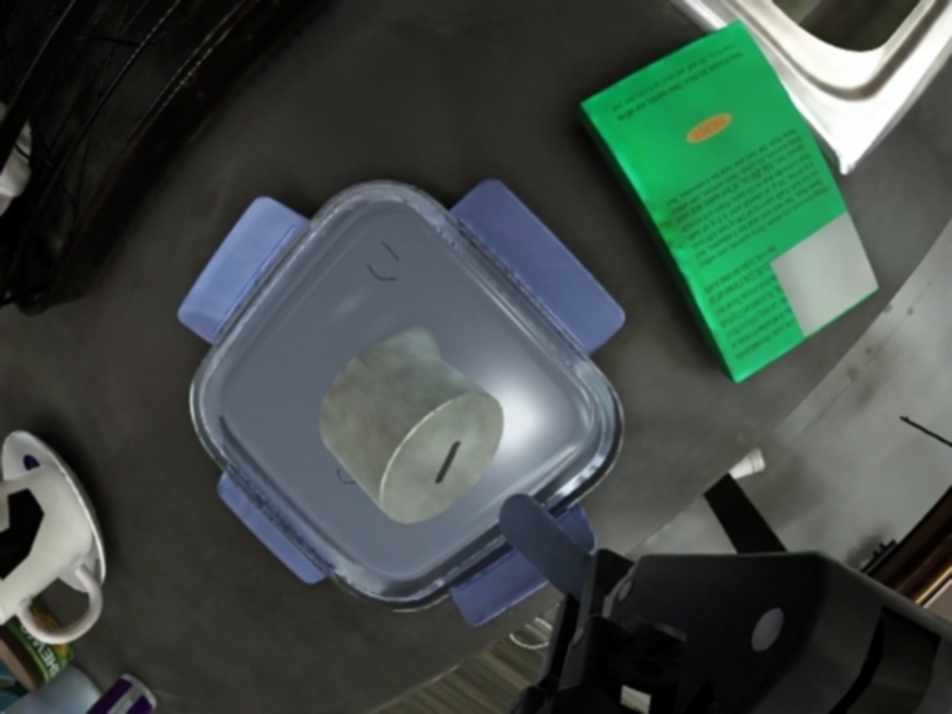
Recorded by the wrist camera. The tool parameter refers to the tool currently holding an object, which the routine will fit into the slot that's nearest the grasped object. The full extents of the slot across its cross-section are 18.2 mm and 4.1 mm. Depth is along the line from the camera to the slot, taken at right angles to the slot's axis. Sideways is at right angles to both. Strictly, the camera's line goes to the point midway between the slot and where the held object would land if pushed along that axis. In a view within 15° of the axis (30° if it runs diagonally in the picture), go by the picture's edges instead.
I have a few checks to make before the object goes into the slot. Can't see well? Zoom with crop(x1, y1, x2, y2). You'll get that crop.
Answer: crop(390, 400, 590, 600)
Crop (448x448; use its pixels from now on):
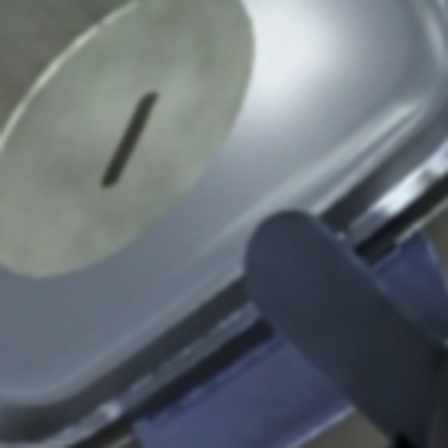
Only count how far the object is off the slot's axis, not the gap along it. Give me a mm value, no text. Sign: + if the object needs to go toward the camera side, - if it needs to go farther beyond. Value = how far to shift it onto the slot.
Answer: 2.5
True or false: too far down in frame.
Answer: False
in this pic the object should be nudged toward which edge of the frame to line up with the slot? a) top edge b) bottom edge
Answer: b
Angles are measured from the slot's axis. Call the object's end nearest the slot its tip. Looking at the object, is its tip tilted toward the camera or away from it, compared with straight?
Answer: away
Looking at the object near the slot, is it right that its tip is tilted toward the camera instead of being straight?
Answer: No
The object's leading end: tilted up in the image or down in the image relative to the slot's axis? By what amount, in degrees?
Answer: Up, 3 degrees
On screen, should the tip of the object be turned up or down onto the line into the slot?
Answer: down
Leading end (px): (255, 233)
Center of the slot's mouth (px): (129, 140)
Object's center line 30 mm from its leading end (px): (397, 367)
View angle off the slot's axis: 60 degrees
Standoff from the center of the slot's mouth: 25.2 mm
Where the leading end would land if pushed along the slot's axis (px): (143, 136)
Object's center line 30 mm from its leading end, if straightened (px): (408, 361)
